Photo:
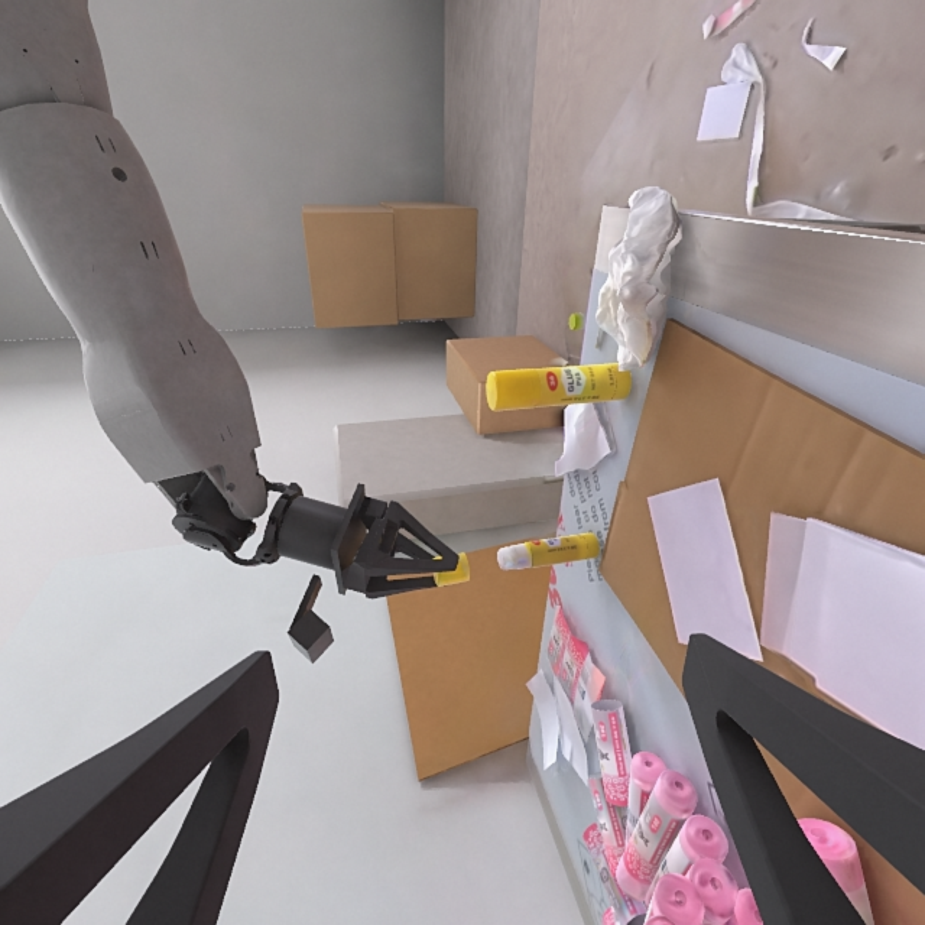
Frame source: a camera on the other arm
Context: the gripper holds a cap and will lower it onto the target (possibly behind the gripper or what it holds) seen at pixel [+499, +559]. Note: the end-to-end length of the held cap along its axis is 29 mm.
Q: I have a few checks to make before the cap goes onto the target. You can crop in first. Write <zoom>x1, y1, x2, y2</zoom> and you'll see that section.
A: <zoom>360, 500, 510, 650</zoom>
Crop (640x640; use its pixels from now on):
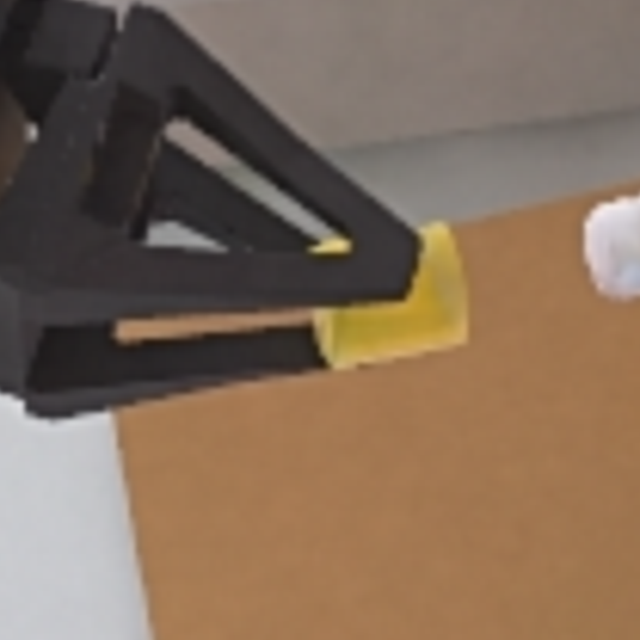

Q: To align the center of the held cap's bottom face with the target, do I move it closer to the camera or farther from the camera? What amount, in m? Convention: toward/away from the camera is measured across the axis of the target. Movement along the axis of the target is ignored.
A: Hard to tell from this view: somewhere between 0.0120 m closer and 0.0090 m farther. I'd look again from closer, or from another side.

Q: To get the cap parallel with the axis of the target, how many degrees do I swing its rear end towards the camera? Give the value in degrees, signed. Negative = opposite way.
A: -0.2

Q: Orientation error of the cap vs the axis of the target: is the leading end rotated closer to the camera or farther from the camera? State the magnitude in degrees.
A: 0.2° farther

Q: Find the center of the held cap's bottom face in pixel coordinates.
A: (451, 283)

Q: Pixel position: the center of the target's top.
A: (592, 254)

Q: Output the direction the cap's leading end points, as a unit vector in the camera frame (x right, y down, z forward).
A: [0.96, -0.13, 0.23]

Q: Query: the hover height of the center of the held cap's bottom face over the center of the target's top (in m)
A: 0.0322

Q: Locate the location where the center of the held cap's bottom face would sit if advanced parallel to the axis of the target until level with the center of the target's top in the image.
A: (594, 261)
